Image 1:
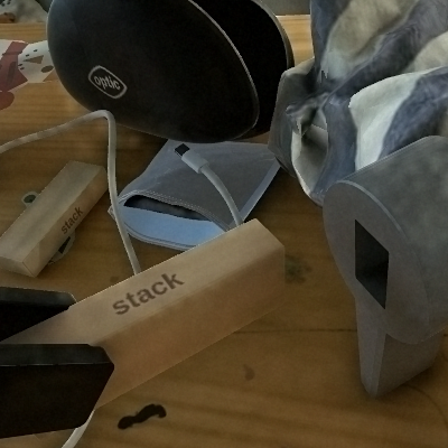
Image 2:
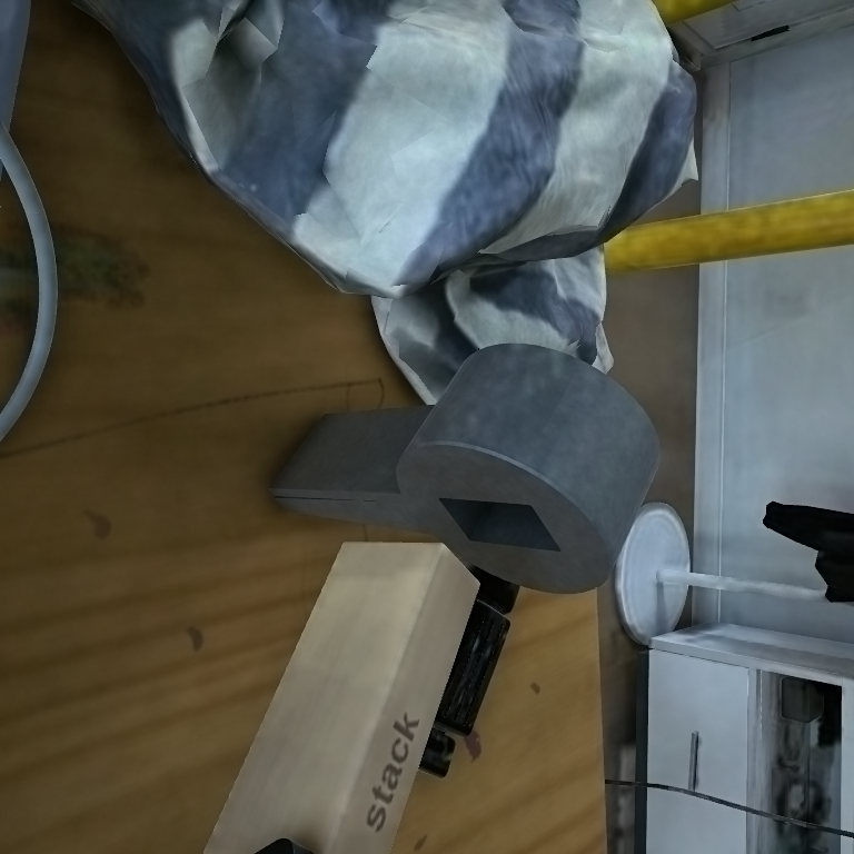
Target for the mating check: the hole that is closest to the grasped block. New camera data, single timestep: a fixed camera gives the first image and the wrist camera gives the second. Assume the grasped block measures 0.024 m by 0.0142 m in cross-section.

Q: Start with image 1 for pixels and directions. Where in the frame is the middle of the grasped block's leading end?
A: [271, 262]
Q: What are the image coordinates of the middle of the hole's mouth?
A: [370, 266]
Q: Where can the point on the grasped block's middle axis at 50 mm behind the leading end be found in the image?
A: [109, 346]
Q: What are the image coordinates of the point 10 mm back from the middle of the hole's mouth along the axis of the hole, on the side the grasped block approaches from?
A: [340, 282]
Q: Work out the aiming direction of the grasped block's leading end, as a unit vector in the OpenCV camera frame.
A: [0.81, -0.47, 0.35]
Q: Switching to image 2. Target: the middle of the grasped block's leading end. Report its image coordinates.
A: [411, 561]
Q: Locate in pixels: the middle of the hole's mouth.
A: [498, 524]
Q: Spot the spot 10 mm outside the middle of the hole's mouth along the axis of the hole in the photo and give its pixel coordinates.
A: [477, 561]
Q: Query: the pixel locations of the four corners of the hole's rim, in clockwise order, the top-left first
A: [437, 497], [530, 504], [562, 551], [469, 540]
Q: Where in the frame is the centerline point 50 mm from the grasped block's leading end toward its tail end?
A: [301, 840]
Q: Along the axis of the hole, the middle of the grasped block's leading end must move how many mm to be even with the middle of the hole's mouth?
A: 23 mm
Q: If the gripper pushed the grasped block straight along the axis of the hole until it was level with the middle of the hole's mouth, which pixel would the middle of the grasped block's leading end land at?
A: [465, 471]
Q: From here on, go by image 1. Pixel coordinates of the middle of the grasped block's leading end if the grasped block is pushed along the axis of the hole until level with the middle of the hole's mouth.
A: [336, 228]
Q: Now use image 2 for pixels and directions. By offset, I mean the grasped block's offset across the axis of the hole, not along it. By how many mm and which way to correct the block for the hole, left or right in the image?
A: 11 mm right
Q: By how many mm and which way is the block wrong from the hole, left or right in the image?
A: 11 mm left
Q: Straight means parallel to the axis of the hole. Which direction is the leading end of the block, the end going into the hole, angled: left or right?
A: left
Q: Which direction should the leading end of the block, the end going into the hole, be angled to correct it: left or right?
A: right
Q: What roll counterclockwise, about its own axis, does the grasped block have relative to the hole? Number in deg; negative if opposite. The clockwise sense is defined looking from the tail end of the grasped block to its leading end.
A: -2
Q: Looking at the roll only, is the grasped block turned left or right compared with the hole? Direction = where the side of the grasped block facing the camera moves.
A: right
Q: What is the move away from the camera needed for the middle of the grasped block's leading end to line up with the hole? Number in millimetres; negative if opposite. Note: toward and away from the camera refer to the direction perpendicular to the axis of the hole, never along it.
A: 13
